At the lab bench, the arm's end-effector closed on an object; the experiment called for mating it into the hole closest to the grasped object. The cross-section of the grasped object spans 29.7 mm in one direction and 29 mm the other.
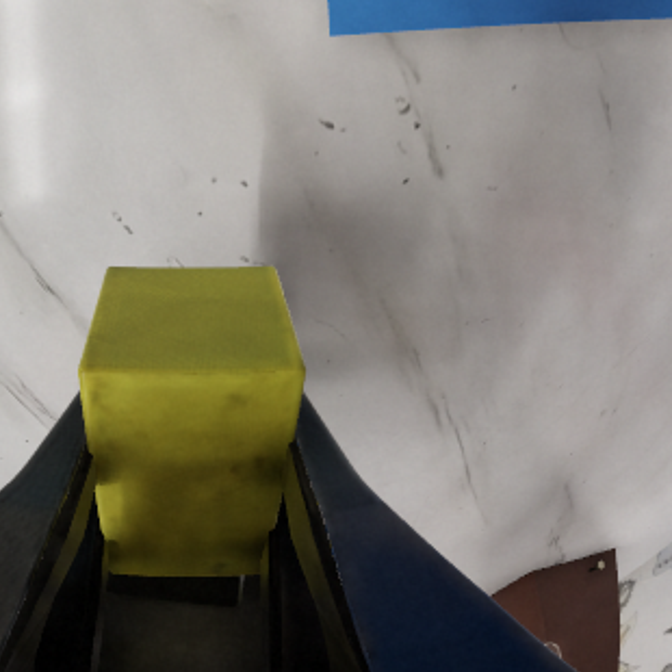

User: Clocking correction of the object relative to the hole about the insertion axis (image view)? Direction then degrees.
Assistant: CW 7 deg

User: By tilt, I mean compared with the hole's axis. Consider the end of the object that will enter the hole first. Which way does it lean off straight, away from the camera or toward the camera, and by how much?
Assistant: Toward the camera, 10°

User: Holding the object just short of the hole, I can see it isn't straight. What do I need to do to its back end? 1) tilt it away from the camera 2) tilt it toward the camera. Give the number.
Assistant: 2

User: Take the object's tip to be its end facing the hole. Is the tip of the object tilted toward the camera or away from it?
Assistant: toward

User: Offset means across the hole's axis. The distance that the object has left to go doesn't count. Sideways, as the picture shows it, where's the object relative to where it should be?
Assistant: Too far right
